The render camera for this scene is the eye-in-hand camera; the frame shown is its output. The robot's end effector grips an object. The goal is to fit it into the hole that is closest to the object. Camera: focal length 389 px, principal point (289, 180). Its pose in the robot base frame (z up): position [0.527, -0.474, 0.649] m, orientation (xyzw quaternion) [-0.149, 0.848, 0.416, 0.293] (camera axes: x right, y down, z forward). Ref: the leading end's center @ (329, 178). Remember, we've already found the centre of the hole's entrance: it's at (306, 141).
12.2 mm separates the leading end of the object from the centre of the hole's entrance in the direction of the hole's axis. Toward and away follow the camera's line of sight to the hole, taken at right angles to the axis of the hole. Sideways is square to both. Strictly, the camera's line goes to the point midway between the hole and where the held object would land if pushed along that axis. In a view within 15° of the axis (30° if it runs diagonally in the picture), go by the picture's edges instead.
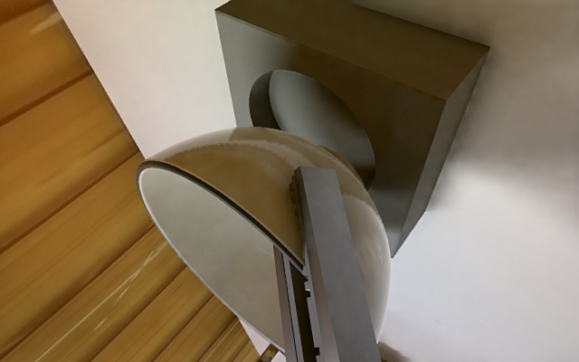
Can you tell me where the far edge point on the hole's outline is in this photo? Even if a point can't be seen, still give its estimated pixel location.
(282, 170)
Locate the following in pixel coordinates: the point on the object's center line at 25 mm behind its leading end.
(297, 213)
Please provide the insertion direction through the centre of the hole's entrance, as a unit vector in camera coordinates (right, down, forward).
[0.62, -0.62, 0.48]
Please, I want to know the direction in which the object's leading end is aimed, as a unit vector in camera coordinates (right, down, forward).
[0.62, -0.62, 0.49]
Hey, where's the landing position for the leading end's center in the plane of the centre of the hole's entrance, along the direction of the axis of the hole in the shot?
(343, 163)
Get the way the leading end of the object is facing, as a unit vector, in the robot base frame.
[0.01, 0.00, -1.00]
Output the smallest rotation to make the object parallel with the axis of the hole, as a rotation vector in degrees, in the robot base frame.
[0, 0, 0]
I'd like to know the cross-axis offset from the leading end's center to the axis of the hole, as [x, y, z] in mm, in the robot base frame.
[22.2, -1.0, 0.0]
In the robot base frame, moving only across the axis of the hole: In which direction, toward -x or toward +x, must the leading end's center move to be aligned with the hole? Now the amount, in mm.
22.2 mm +x
